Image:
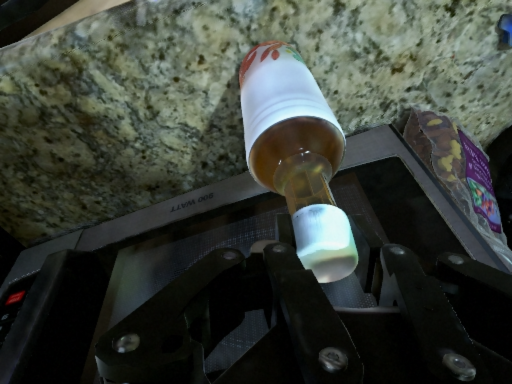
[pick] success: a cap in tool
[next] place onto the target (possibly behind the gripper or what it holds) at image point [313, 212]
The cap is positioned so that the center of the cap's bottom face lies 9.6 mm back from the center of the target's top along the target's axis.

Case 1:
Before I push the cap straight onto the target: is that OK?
Not yet. Tilt the cap's tail end 6° right, pivoting on its leading end. Then slide it straight on.

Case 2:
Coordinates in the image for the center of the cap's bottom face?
[318, 225]

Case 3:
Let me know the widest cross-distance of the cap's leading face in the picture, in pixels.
61

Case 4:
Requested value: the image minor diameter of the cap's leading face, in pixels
41

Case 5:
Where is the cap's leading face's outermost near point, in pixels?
[311, 204]

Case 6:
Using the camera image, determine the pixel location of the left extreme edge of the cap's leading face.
[288, 231]

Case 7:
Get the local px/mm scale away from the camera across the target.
1.3

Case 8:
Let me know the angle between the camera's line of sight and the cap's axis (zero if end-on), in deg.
48

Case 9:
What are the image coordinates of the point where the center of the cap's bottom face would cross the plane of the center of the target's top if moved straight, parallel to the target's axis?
[314, 212]

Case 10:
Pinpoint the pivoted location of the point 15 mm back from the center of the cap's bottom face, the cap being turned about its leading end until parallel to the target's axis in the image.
[325, 248]
